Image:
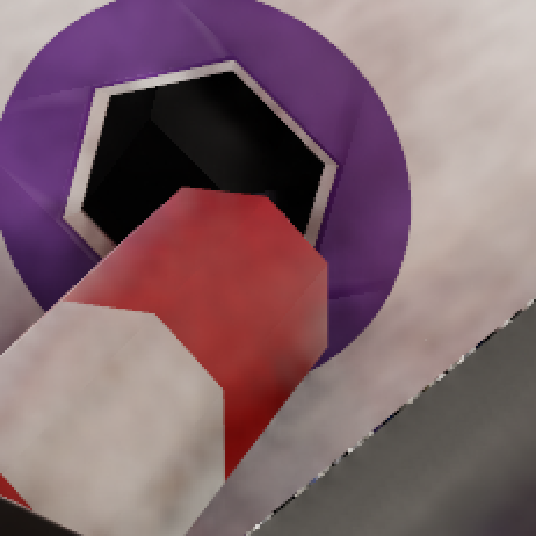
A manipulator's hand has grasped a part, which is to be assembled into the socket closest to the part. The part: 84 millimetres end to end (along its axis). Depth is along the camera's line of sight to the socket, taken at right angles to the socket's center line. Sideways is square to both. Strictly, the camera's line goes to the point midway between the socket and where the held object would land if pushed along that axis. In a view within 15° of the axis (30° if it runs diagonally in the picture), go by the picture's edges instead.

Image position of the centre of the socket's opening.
(196, 195)
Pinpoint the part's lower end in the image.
(263, 248)
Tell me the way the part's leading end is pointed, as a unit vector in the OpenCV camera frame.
[0.43, -0.24, 0.87]
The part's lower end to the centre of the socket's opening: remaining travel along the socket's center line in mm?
1.2 mm
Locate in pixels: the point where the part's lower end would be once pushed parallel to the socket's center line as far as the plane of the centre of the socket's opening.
(266, 243)
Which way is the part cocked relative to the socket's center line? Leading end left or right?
Right
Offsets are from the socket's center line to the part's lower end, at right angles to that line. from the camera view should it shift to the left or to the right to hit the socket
to the left
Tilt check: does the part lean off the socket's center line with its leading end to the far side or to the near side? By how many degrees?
4.4° to the near side
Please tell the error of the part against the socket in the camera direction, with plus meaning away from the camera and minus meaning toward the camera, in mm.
+0.7 mm
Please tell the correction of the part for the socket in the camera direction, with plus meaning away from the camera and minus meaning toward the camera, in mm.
-0.7 mm
